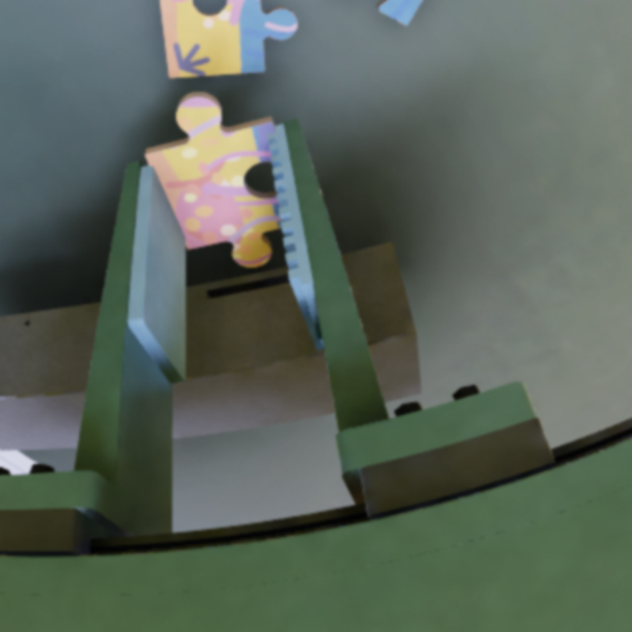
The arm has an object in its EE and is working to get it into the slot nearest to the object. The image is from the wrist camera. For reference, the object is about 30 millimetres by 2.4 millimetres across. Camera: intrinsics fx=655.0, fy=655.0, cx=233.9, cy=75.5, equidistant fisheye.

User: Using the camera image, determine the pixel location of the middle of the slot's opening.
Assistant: [256, 285]
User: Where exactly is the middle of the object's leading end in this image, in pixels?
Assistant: [257, 263]
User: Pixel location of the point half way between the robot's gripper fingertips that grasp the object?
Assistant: [226, 182]
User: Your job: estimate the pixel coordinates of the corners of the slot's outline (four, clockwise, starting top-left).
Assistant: [206, 290], [306, 269], [308, 278], [206, 299]
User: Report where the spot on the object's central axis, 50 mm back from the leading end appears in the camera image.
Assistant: [193, 100]
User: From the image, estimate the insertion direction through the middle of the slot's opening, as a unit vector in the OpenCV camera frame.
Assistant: [0.26, 0.74, 0.62]
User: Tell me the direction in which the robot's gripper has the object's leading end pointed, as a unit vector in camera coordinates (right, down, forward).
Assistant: [0.29, 0.86, 0.43]
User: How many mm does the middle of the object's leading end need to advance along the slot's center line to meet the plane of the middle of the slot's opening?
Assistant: 23.4 mm
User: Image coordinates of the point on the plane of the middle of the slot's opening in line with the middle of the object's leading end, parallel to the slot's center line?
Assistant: [276, 306]
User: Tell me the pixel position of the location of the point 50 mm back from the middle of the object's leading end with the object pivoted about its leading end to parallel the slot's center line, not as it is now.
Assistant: [197, 131]
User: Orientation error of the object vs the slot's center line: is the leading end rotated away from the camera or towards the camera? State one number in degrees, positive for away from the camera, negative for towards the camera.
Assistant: -13
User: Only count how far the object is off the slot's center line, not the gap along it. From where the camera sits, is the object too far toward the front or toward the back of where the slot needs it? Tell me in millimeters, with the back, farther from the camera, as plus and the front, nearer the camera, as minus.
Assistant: -9.8 mm
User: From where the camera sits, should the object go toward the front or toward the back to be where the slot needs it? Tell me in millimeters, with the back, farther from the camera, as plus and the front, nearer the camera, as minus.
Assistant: +9.8 mm
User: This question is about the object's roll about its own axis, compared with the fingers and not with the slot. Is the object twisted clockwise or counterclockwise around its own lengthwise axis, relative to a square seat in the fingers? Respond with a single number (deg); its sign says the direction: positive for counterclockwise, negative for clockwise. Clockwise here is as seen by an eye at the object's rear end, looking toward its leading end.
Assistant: -1
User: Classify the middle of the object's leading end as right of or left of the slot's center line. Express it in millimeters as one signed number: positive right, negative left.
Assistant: 2.6
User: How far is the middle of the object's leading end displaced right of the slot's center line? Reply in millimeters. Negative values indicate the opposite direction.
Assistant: 2.6
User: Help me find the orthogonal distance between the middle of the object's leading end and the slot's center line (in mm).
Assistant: 10.2 mm
